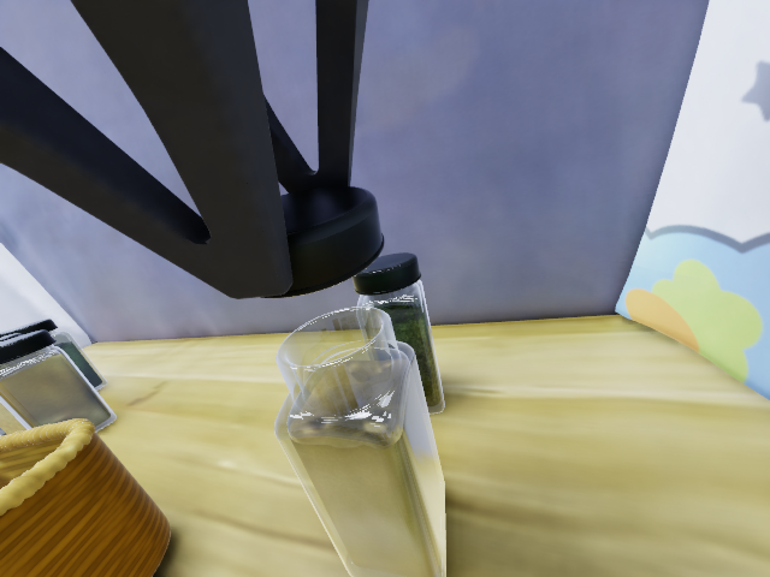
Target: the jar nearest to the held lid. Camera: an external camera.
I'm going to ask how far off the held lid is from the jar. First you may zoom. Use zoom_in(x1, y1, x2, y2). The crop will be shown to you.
zoom_in(180, 200, 420, 440)
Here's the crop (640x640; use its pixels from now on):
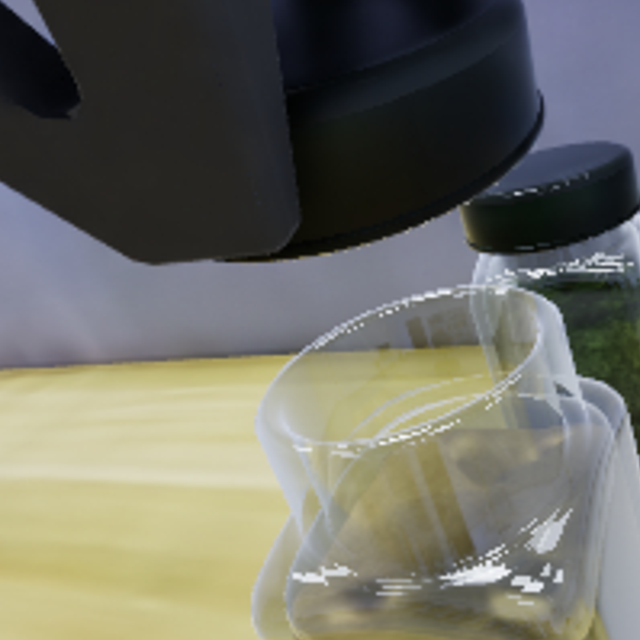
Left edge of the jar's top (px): x=250, y=410
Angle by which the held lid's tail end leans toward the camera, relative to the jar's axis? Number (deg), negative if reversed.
18
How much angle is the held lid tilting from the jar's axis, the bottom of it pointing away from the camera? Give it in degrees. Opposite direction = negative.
18
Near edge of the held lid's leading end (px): x=389, y=240
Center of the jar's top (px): x=410, y=350
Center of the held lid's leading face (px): x=351, y=141
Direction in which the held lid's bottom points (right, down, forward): [0.13, 0.80, 0.59]
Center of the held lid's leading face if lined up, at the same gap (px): x=339, y=146
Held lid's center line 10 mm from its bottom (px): x=320, y=54
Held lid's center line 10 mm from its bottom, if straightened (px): x=320, y=50
